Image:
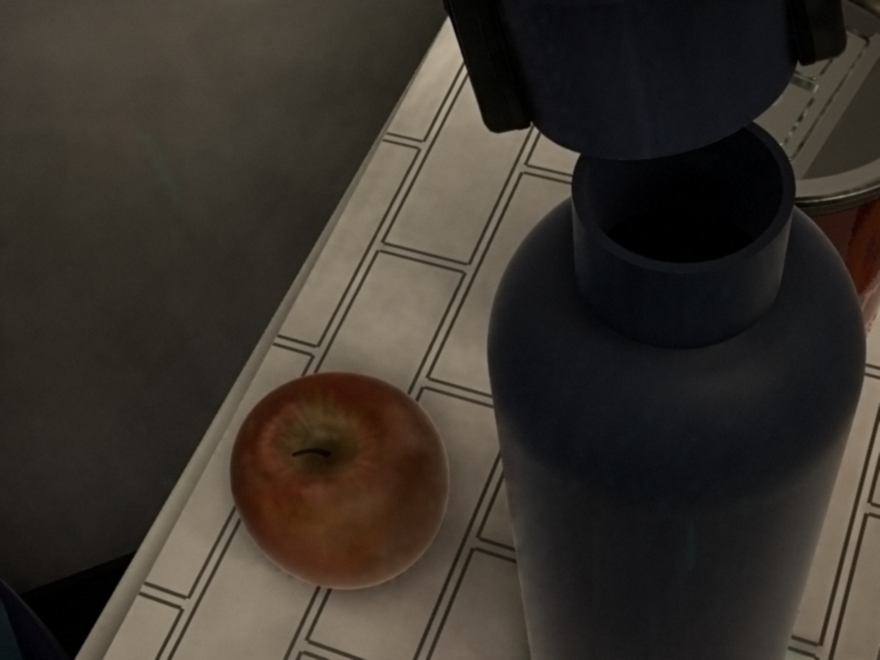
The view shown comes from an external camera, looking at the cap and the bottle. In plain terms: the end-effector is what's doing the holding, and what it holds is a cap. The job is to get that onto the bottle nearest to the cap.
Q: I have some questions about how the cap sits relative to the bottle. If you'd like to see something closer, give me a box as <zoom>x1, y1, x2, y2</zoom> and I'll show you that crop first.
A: <zoom>380, 0, 880, 500</zoom>
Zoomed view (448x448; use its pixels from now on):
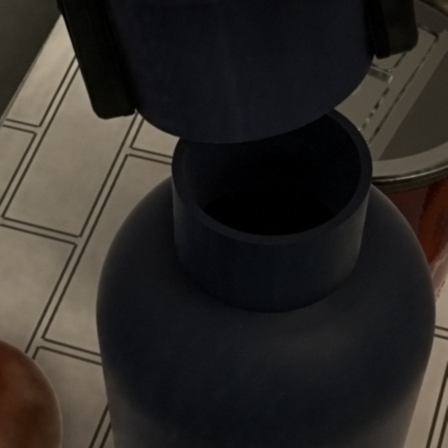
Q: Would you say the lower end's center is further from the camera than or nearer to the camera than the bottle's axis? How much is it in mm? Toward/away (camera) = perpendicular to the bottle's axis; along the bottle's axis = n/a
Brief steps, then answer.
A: Lower end at (249, 65), bottle at (270, 165)
Gap along the axis ≈ 21.2 mm
Pushed straight on, it lands at (246, 146)
Its miss has a component of 18.0 px further from the camera
Scale that way ≈ 4.14 px/mm
Offset = 18.0 / 4.14 = 4.3 mm
Final answer: 4.3 mm further
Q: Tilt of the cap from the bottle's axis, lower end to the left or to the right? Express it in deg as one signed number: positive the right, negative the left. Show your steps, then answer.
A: Lower end at (249, 65)
10 mm back along its center line: (239, 16)
If it were straight, that would be at (250, 22)
The difference has a component of 11.4 px to the left
At about 6.1 px/mm, that's 11.4 / 6.1 = 1.9 mm
Its upper end leans asin(1.9 / 10) = 11° that way, so its lower end points to the right
Final answer: 11
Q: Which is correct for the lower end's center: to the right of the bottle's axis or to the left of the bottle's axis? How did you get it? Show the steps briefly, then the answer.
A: Lower end at (249, 65), bottle at (270, 165)
Gap along the axis ≈ 21.2 mm
Pushed straight on, it lands at (246, 146)
Its miss has a component of 25.2 px to the left
Scale that way ≈ 5.48 px/mm
Offset = 25.2 / 5.48 = 4.6 mm
Final answer: left
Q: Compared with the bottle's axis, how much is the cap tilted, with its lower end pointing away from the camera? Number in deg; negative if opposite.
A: -9
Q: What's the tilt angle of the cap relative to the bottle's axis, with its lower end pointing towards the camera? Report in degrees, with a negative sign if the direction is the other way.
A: 9
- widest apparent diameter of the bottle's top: 201 px
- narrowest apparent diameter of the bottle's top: 153 px
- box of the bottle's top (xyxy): [171, 91, 372, 244]
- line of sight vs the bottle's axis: 40°
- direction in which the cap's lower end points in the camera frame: [0.27, 0.68, 0.68]
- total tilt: 14°
